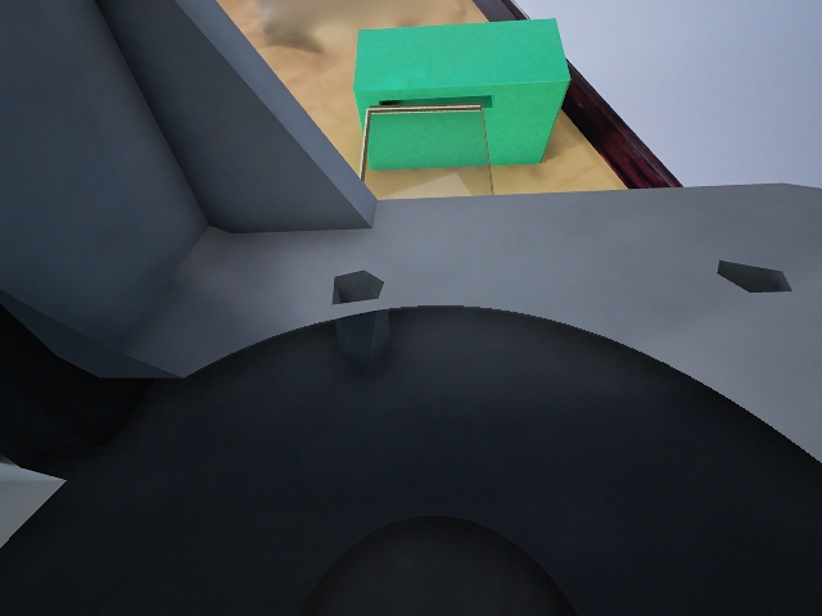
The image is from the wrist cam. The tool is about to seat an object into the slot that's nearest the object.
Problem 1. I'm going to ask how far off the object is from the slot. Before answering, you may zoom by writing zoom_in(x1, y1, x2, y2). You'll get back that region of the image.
zoom_in(240, 0, 540, 300)
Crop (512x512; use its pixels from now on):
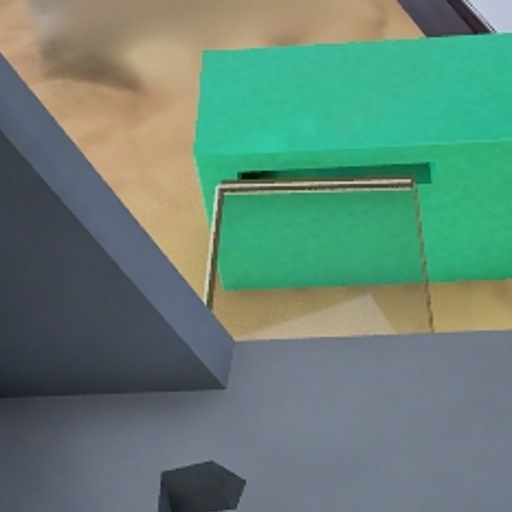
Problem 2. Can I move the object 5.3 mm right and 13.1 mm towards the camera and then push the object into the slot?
Not yet. That move goes the wrong way. Tilt the object's rear end 3° away from the camera, pivoting on its leading end. Shift the object 5.3 mm right and 13.1 mm away from the camera. Then slide it straight in.
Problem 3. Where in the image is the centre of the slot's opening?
(335, 177)
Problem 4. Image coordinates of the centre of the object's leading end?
(316, 179)
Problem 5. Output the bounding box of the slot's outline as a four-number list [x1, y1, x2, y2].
[236, 162, 435, 192]
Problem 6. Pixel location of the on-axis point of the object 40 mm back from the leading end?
(316, 293)
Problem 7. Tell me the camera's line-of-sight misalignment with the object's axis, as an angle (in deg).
35°
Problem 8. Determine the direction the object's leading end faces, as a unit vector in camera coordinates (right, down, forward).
[0.01, -0.90, 0.43]
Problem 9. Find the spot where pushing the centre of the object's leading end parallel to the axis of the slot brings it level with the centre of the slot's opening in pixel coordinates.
(315, 135)
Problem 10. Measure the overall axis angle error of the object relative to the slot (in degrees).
3°
